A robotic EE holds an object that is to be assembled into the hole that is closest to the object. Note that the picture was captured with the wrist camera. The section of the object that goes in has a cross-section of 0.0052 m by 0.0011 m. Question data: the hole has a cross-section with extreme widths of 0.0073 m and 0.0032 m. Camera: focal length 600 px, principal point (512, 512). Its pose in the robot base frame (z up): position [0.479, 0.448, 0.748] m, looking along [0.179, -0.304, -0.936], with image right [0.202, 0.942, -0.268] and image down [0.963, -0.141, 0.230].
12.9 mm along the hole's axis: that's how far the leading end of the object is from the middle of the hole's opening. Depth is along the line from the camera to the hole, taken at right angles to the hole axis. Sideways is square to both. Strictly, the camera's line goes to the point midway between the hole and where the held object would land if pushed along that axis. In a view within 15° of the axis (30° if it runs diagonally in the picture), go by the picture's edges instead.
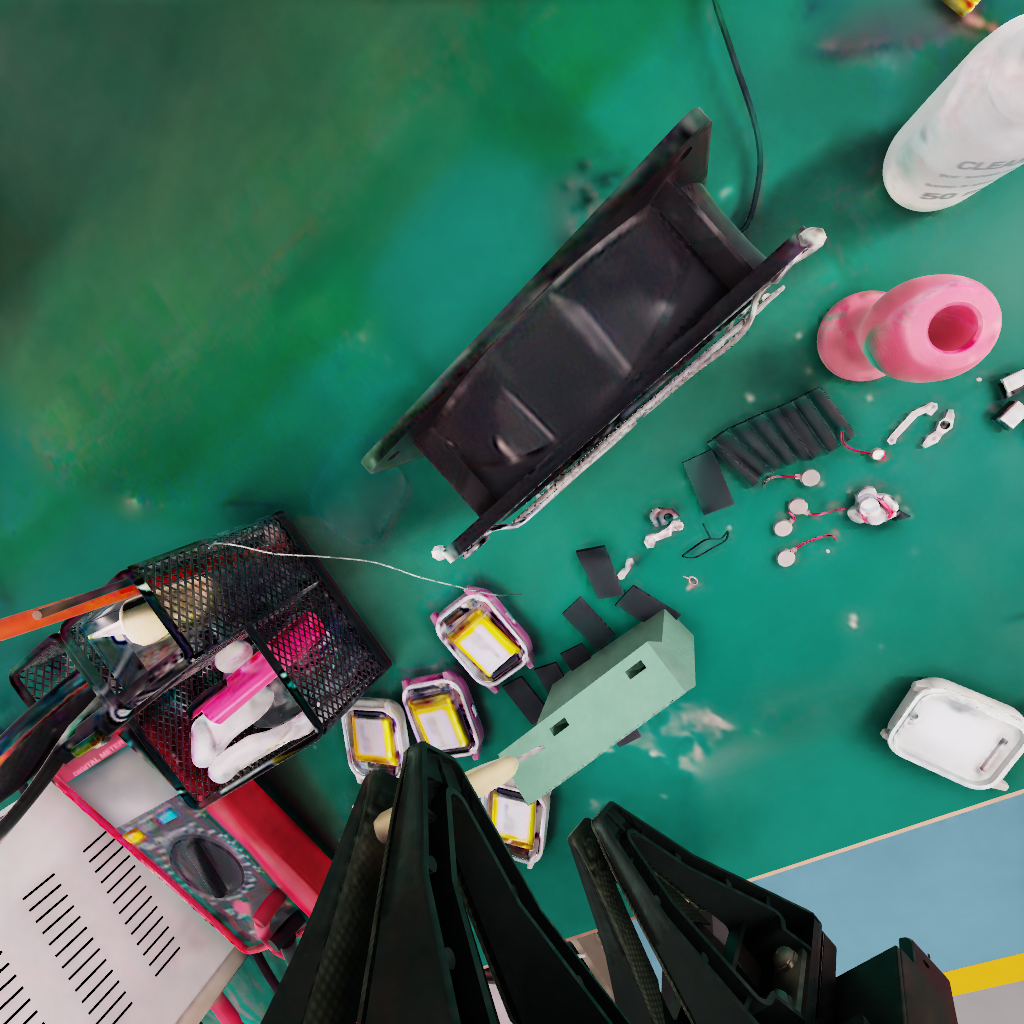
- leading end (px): (541, 747)
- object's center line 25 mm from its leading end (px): (516, 760)
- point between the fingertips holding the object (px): (406, 776)
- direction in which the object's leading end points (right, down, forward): [0.35, 0.19, 0.91]
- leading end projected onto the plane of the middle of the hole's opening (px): (553, 741)
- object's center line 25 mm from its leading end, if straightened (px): (514, 759)

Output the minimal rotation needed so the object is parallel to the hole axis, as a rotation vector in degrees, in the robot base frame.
[1, -1, 1]

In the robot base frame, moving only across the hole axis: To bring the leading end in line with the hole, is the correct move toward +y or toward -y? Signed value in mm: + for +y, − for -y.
2.6

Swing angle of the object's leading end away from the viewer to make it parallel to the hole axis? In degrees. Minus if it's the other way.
-1.1

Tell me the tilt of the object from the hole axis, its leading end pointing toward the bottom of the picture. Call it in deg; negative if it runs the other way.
-1.2

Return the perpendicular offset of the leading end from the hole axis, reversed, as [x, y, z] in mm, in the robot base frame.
[-4.6, 2.6, -2.1]

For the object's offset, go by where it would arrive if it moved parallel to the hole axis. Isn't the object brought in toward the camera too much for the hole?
No

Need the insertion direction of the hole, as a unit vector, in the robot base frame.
[0.43, 0.05, -0.90]

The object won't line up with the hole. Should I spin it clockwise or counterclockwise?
Spin it 16.1° counterclockwise.

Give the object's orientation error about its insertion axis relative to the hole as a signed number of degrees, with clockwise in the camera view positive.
16.1°
